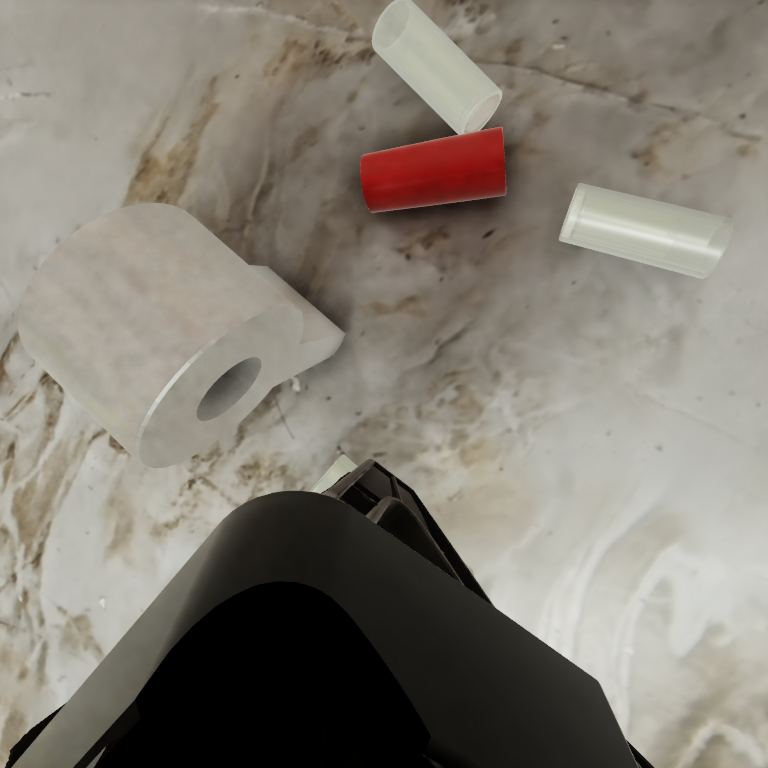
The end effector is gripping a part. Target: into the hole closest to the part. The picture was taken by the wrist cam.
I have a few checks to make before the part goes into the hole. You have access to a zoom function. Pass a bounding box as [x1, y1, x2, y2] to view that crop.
[150, 290, 400, 540]
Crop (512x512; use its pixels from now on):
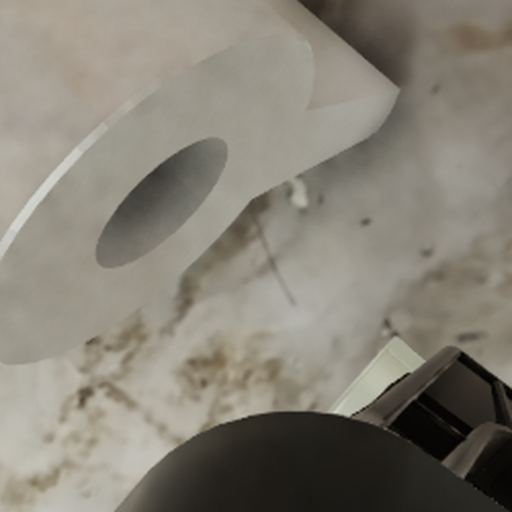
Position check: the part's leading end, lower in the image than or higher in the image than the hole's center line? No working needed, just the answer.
lower
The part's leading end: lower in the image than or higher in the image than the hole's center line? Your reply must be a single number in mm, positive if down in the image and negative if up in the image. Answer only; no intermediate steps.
2
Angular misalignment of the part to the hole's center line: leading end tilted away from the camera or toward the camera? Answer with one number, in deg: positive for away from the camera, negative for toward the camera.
-8
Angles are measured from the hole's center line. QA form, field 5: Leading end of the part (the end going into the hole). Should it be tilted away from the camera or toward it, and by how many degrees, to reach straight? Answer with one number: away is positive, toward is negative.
8°
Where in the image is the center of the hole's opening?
[164, 203]
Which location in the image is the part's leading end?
[346, 391]
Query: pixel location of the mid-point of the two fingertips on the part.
[429, 453]
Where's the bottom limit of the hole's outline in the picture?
[100, 266]
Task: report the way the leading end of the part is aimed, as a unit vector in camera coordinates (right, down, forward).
[-0.75, -0.66, 0.01]
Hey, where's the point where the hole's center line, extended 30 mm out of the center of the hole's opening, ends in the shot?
[373, 396]
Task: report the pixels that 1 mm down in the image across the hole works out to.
9.7
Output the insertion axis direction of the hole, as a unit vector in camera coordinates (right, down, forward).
[-0.75, -0.65, 0.14]
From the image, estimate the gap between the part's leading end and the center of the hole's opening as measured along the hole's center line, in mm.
28 mm
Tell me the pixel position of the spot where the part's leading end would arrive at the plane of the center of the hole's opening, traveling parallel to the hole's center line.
[154, 214]
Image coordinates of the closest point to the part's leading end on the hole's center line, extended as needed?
[356, 380]
